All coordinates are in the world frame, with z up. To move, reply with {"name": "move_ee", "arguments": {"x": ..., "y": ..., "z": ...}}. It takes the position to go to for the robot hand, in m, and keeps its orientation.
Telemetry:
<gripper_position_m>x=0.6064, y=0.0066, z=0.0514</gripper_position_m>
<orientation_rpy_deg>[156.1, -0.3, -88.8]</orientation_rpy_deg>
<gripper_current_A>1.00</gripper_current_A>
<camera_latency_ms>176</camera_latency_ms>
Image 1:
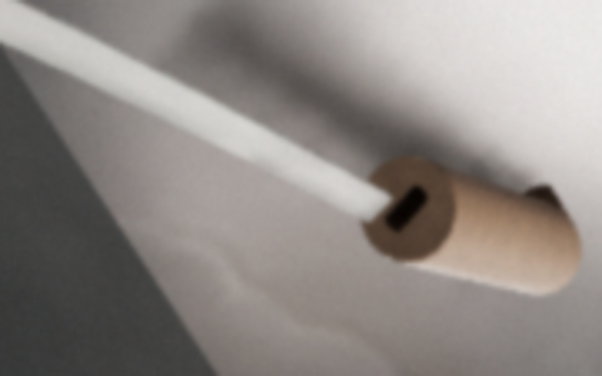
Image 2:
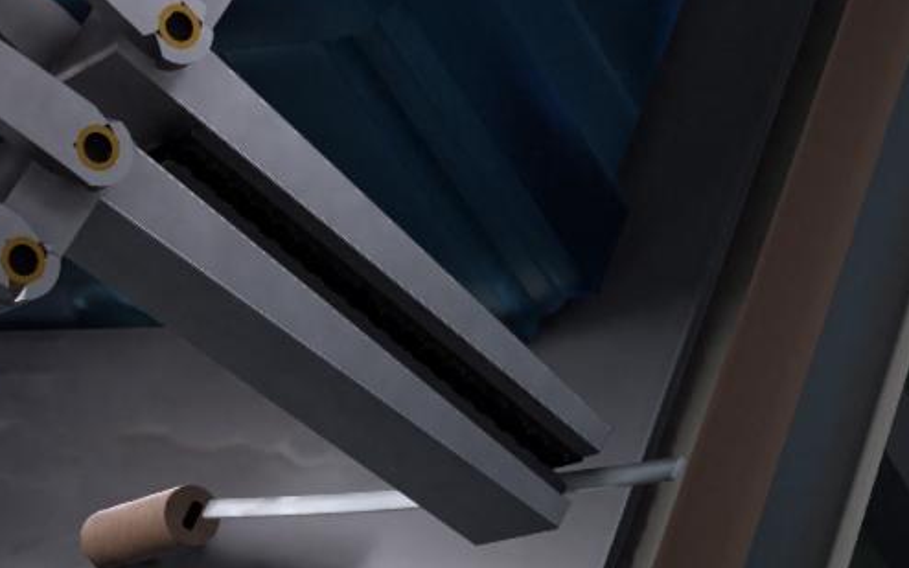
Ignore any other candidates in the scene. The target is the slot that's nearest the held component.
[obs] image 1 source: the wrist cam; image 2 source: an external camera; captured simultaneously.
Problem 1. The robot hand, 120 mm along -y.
{"name": "move_ee", "arguments": {"x": 0.6064, "y": -0.1134, "z": 0.0514}}
